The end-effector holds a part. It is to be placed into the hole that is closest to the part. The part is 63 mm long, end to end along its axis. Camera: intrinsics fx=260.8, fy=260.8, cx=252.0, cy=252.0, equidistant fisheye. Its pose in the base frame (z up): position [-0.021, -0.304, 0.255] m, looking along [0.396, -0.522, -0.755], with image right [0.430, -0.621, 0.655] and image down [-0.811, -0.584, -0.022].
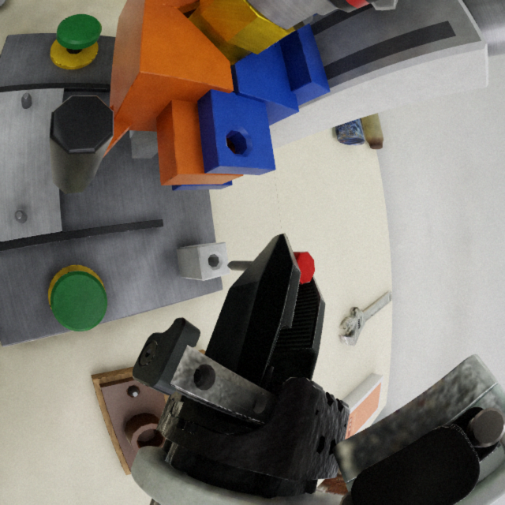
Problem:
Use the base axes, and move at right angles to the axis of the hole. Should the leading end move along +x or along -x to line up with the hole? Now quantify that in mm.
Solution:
2.8 mm +x
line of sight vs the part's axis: 35 degrees
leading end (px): x=228, y=265
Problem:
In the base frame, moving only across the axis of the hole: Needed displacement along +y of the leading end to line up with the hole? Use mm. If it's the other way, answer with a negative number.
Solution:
1.1
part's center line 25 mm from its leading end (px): x=253, y=266
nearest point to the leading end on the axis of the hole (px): x=229, y=260
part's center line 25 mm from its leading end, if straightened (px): x=254, y=266
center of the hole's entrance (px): x=215, y=260
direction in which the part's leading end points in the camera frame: [-0.65, 0.02, 0.76]
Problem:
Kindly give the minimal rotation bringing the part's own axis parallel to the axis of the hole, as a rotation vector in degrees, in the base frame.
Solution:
[0, 1, 0]
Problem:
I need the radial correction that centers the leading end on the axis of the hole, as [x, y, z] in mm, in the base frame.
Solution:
[2.8, 1.1, 0.0]
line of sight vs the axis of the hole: 33 degrees
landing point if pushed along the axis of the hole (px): x=214, y=264
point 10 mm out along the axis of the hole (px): x=223, y=260
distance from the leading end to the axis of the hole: 3.0 mm
